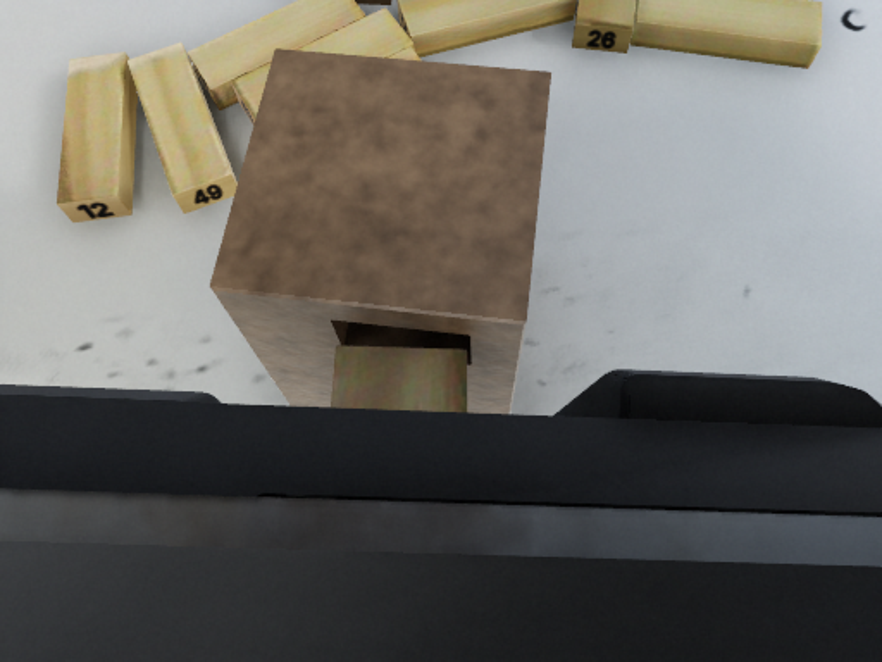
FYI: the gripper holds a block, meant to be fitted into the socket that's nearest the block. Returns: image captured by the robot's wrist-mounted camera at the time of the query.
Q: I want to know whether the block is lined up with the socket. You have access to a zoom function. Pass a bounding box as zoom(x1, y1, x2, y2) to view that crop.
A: zoom(260, 240, 500, 480)
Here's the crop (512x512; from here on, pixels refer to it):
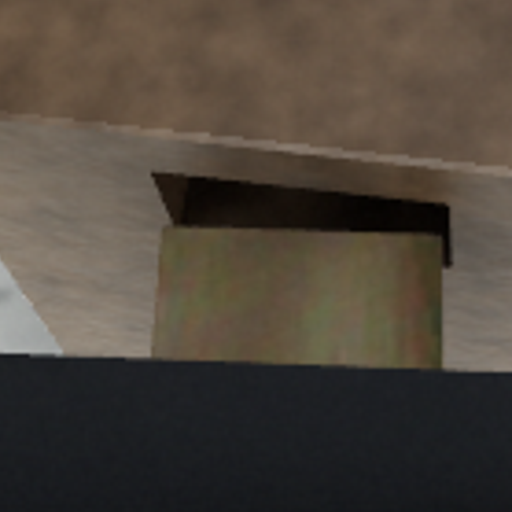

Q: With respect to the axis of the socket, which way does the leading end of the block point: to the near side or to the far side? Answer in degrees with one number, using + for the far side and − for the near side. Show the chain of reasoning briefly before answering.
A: If it were straight, the block would be seen about 70° from end-on
It's seen about 65° from end-on
Its back end leans 70 - 65 = 5° to the near side, so its leading end points to the far side
Final answer: 5

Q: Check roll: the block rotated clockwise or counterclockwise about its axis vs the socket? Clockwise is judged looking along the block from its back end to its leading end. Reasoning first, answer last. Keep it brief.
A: Across its leading end, its midline runs from [165, 256] to [440, 264]
Matched to the socket, that would run from [167, 261] to [440, 260]
So it's rolled about 4° clockwise
Final answer: clockwise

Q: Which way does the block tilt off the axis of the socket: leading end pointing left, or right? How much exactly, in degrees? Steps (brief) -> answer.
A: Leading end at [303, 260]
10 mm back along its center line: [299, 374]
If it were straight, that would be at [284, 376]
The difference has a component of 14.3 px right
At about 12.52 px/mm, that's 14.3 / 12.52 = 1.1 mm
Its back end leans asin(1.1 / 10) = 6° that way, so its leading end points left
Final answer: 6 deg left

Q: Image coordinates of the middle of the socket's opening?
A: [306, 221]

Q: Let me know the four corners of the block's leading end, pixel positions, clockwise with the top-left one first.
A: [160, 223], [446, 232], [434, 295], [170, 287]

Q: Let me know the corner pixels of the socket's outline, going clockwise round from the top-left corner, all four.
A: [150, 171], [452, 204], [451, 268], [176, 236]

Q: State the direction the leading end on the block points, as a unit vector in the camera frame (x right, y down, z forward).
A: [0.01, -0.89, 0.45]

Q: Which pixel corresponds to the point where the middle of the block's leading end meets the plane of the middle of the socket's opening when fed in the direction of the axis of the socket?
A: [309, 221]

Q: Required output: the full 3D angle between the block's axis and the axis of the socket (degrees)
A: 8
